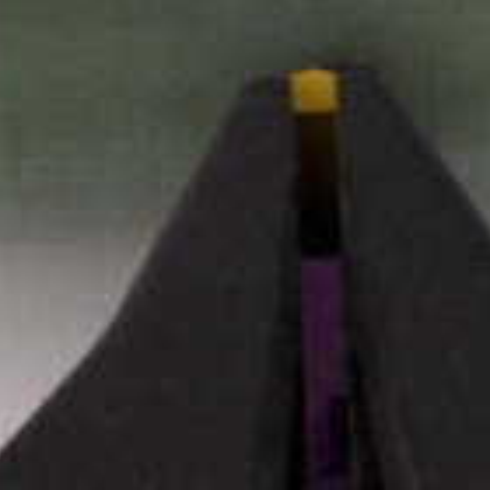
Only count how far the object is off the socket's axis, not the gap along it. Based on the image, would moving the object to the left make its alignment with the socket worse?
Yes

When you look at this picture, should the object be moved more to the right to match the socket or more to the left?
right

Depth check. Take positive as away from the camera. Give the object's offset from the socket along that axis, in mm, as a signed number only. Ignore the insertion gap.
+5.1

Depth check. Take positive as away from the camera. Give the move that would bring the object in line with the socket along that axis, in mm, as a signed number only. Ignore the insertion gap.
-5.1

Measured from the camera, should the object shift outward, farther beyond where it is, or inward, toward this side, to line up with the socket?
Inward
